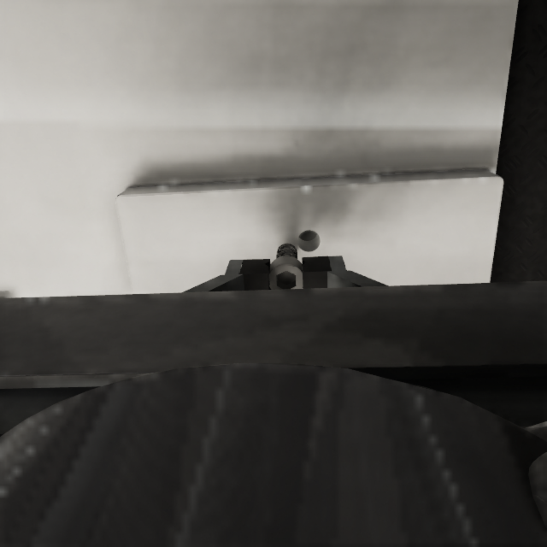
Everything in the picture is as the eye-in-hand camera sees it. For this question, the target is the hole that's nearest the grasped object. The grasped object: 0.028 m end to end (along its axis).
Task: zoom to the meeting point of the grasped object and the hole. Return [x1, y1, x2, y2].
[230, 210, 330, 310]
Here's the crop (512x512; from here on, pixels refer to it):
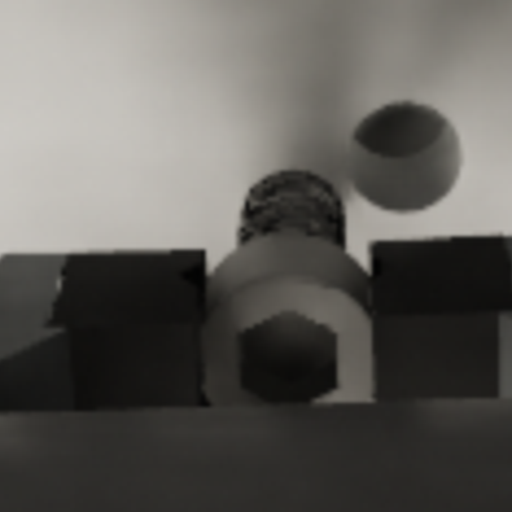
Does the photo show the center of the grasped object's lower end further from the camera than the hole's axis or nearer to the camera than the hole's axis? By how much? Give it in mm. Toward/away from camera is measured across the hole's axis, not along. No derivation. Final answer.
Further, 3 mm
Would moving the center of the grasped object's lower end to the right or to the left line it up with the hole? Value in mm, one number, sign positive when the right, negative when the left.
9
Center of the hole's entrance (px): (404, 158)
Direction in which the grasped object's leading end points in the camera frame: [0.04, -0.39, 0.92]
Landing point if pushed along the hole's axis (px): (291, 208)
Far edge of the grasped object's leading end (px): (297, 266)
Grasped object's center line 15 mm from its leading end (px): (290, 288)
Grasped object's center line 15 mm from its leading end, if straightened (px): (293, 286)
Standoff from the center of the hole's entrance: 2 mm
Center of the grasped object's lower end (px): (292, 217)
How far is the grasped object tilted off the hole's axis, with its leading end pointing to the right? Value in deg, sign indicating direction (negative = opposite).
1
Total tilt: 1°
